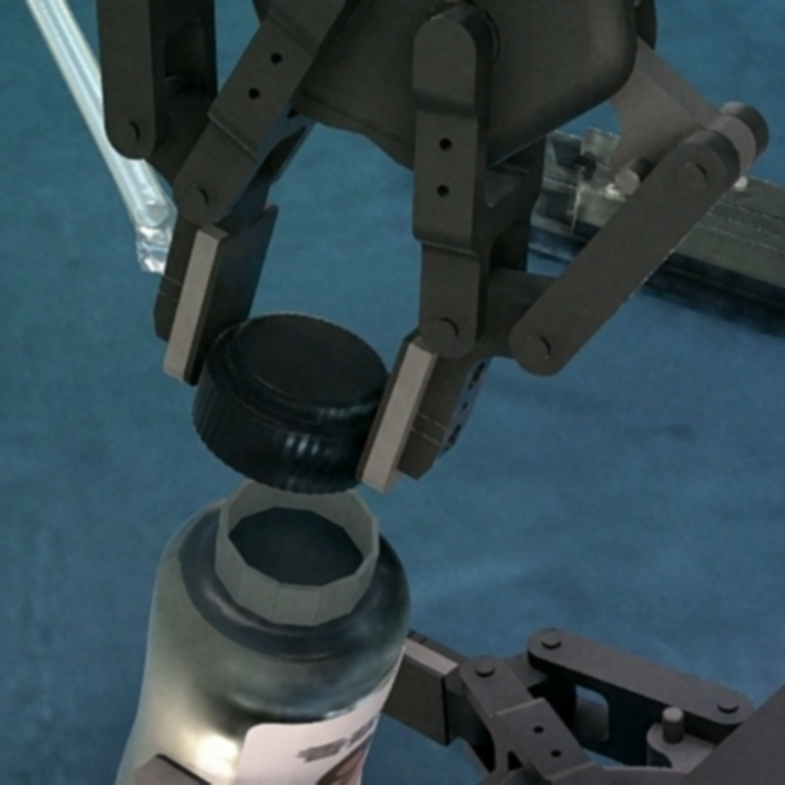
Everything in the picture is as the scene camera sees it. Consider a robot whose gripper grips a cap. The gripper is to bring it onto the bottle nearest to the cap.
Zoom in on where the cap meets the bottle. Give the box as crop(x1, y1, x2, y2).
crop(90, 330, 460, 700)
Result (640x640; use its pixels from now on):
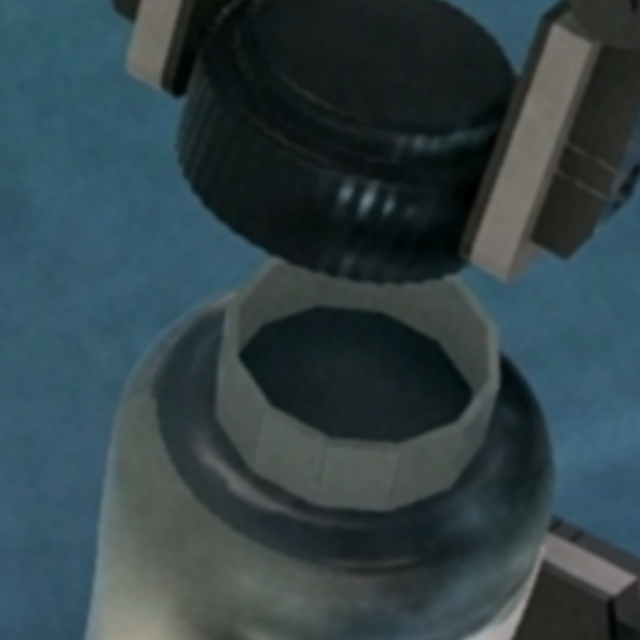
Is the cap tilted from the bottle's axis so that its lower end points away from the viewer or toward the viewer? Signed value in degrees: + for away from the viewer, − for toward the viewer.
-11.2
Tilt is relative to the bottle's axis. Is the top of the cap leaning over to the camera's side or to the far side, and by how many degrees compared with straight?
To the far side, 11.2 degrees.
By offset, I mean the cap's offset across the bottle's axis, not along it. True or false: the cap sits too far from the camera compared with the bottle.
True
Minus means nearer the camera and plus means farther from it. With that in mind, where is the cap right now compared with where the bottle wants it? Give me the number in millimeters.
+1 mm
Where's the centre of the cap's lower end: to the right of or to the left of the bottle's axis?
left
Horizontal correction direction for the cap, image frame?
right
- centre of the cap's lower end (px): (340,178)
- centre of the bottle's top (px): (363,341)
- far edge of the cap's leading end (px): (359,85)
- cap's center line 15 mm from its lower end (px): (370,80)
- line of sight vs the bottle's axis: 41.2°
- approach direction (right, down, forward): [-0.18, 0.69, 0.70]
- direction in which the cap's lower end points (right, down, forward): [-0.27, 0.79, 0.55]
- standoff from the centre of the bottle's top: 27 mm
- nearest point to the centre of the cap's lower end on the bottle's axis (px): (396,197)
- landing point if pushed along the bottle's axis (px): (309,323)
